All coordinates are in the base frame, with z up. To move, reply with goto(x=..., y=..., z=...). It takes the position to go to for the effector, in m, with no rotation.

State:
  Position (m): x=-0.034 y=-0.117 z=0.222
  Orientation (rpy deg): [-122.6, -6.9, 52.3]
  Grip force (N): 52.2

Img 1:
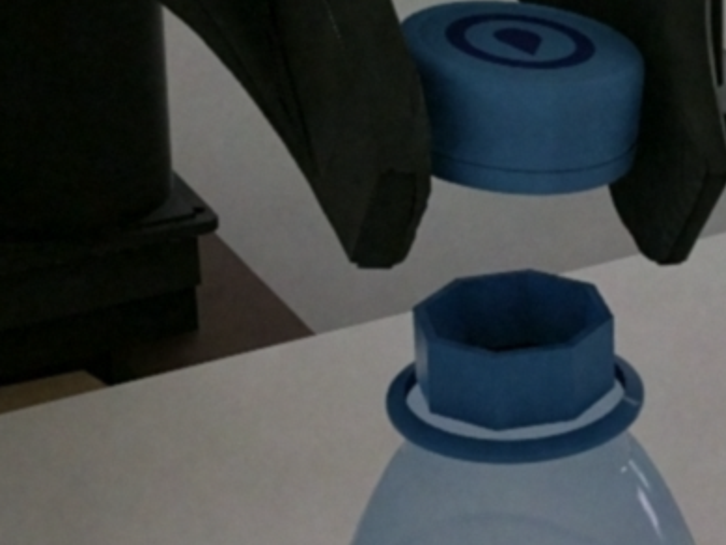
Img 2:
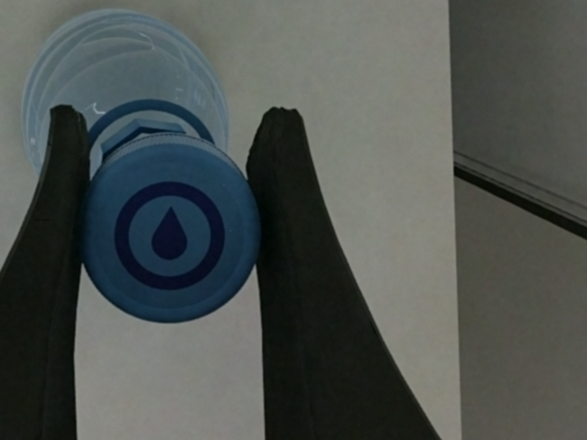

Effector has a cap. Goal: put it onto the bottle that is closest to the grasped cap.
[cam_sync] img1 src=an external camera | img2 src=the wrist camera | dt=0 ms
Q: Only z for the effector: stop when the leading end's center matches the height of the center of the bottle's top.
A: goto(x=-0.034, y=-0.117, z=0.199)
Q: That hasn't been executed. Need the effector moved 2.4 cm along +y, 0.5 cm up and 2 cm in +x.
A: goto(x=-0.014, y=-0.093, z=0.227)
